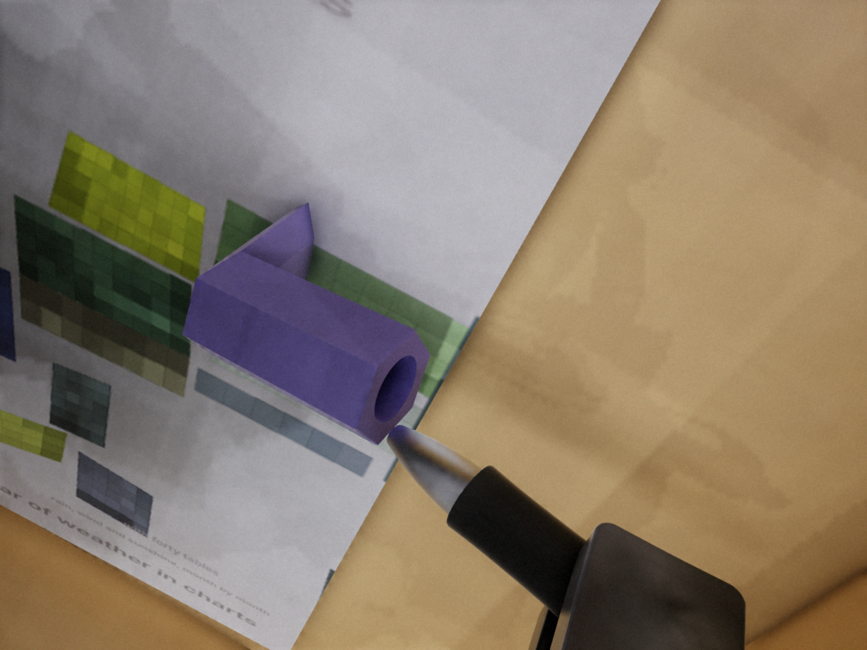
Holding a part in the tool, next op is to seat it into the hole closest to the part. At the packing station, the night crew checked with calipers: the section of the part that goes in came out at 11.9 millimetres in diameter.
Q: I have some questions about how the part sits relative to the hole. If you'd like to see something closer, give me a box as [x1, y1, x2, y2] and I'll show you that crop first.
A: [260, 270, 630, 640]
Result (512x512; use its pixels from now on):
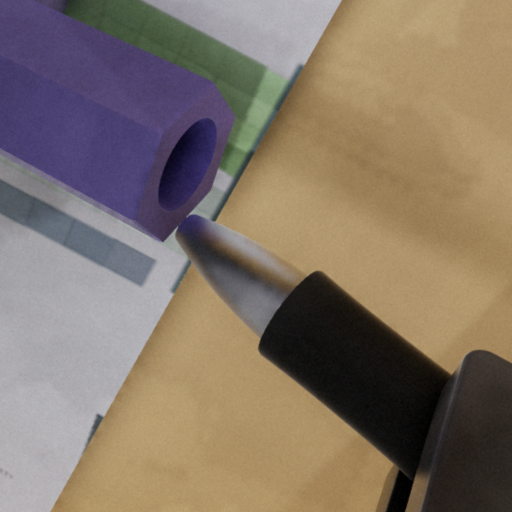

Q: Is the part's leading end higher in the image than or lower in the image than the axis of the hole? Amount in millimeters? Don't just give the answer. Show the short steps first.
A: Leading end at [184, 225], hole at [188, 165]
Gap along the axis ≈ 3.3 mm
Pushed straight in, it lands at [162, 213]
Its miss has a component of 55.3 px down in the image
Scale that way ≈ 7.99 px/mm
Offset = 55.3 / 7.99 = 6.9 mm
So: Lower, 6.9 mm

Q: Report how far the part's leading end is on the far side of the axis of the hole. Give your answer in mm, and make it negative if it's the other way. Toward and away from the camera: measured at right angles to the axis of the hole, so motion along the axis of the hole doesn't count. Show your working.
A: Leading end at [184, 225], hole at [188, 165]
Gap along the axis ≈ 3.3 mm
Pushed straight in, it lands at [162, 213]
Its miss has a component of 1.1 px towards the camera
Scale that way ≈ 3.11 px/mm
Offset = 1.1 / 3.11 = 0.4 mm
So: -0.4

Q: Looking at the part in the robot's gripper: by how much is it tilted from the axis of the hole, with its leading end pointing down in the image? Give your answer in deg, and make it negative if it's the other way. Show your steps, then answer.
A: Leading end at [184, 225]
30 mm back along its center line: [381, 385]
If it were straight, that would be at [405, 343]
The difference has a component of 47.9 px down in the image
At about 9.2 px/mm, that's 47.9 / 9.2 = 5.2 mm
Its back end leans asin(5.2 / 30) = 10° that way, so its leading end points up in the image
So: -10

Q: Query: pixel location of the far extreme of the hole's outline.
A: [204, 175]

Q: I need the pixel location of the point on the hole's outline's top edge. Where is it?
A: [212, 119]

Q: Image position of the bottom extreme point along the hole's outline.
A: [164, 211]

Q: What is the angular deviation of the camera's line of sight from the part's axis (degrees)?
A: 69°

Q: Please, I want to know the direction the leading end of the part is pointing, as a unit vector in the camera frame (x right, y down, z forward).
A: [-0.75, -0.52, 0.40]

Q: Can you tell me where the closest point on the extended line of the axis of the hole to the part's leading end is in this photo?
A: [210, 176]

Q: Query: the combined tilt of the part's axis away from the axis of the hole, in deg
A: 10°
